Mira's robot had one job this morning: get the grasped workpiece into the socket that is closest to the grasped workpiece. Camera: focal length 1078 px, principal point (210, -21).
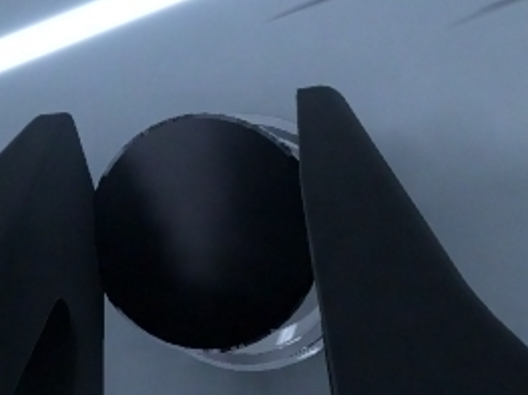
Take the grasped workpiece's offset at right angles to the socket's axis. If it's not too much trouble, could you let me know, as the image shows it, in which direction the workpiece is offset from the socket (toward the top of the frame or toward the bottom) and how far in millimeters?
Toward the top of the frame, 5.8 mm

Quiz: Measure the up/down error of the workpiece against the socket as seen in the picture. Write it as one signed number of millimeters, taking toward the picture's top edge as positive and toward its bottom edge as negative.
+5.8 mm
